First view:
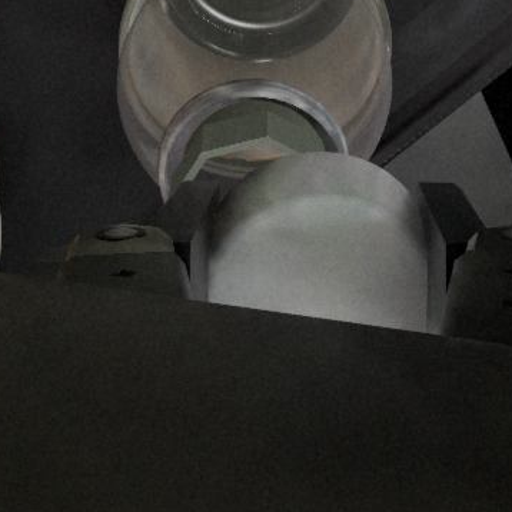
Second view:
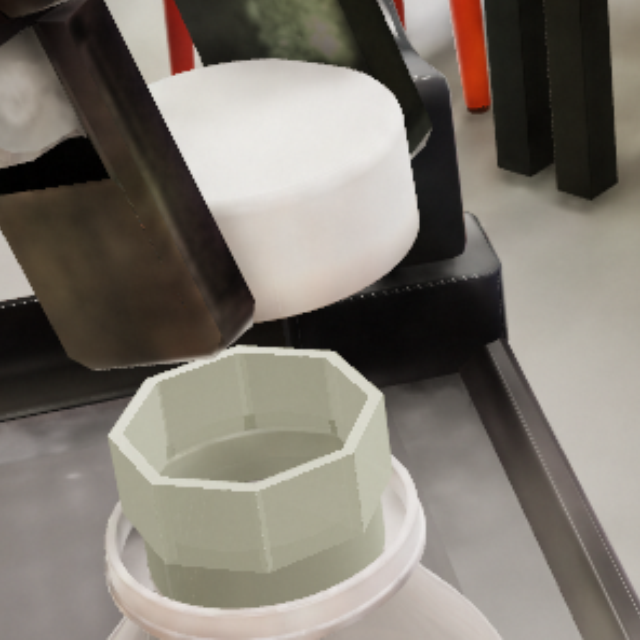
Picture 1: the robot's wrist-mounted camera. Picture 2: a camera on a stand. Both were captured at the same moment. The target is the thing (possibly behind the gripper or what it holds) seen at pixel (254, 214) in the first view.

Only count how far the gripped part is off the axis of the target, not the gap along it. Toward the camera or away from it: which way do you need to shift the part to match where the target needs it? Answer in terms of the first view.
Away

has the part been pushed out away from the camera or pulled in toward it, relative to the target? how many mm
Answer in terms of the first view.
pulled in toward the camera, 2.2 mm

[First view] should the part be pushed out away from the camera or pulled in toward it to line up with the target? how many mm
pushed out away from the camera, 2.2 mm

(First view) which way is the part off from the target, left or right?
right

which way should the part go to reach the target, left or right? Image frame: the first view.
left
